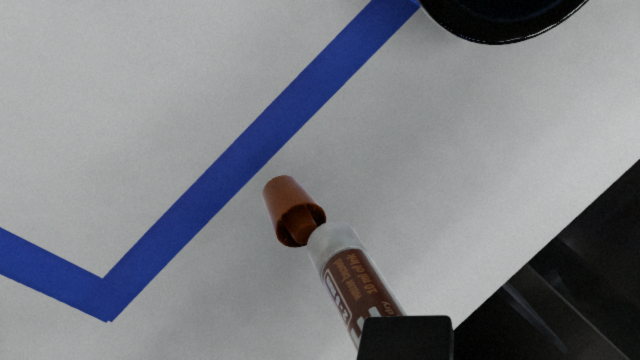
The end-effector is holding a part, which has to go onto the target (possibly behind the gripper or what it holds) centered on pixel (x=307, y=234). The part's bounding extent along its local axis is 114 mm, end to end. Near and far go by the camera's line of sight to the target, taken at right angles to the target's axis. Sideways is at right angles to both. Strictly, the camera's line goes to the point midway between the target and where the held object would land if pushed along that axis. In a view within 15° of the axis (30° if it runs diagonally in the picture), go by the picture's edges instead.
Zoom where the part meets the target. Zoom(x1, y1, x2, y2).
zoom(280, 200, 410, 330)
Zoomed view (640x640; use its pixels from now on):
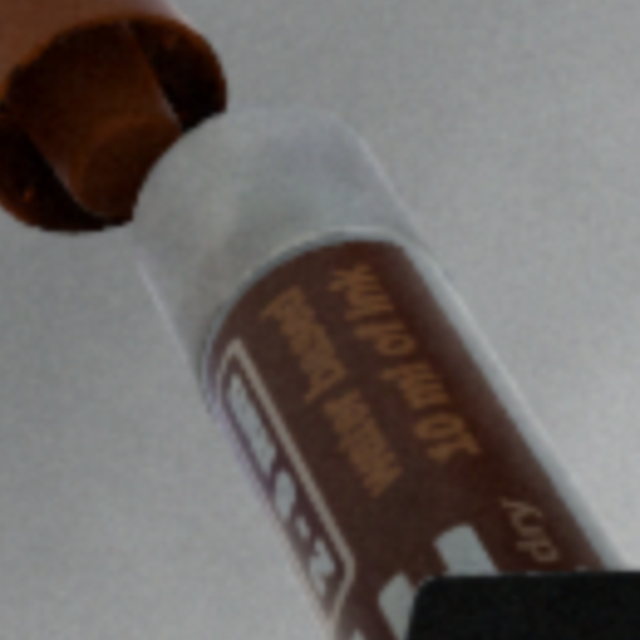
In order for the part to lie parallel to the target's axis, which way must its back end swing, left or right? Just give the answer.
Right
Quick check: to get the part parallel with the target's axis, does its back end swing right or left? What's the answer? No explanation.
Right
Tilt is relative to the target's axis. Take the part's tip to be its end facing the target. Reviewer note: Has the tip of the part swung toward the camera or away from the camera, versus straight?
The tip has swung 6° away from the camera.
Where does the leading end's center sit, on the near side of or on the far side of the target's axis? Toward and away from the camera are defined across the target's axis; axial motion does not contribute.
Far side
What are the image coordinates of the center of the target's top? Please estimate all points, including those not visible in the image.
(133, 171)
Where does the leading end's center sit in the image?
(254, 210)
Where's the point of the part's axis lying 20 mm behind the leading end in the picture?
(350, 380)
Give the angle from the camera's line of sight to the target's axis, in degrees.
42°
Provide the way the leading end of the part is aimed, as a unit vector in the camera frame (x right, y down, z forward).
[-0.29, -0.45, 0.85]
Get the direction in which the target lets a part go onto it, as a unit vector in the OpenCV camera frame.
[-0.36, -0.50, 0.79]
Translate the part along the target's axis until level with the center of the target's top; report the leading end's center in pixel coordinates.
(237, 184)
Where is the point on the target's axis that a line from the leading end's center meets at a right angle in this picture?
(149, 198)
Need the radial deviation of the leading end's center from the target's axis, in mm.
8.4 mm
